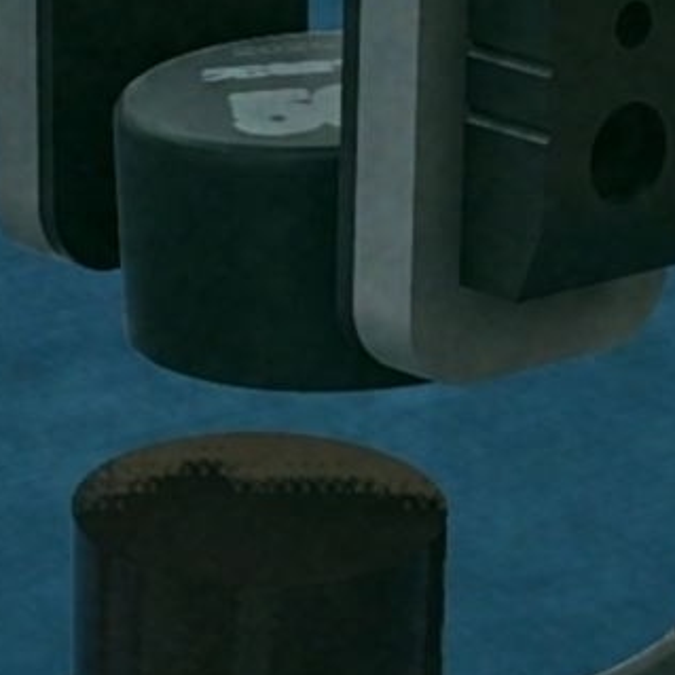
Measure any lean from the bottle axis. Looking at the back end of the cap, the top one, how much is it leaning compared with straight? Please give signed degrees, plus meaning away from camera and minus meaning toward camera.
+4°
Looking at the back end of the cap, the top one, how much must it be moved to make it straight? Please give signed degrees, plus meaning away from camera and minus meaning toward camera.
-4°
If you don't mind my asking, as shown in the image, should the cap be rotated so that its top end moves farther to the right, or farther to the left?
Its top end should move 3° farther to the right.
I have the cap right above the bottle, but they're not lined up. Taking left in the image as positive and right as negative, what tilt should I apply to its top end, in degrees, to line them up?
-3°
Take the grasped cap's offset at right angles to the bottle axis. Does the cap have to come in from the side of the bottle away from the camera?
Yes
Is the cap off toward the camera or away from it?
away
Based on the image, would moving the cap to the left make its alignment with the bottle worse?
No
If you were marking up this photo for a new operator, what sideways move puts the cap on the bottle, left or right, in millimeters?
Left, 5.1 mm
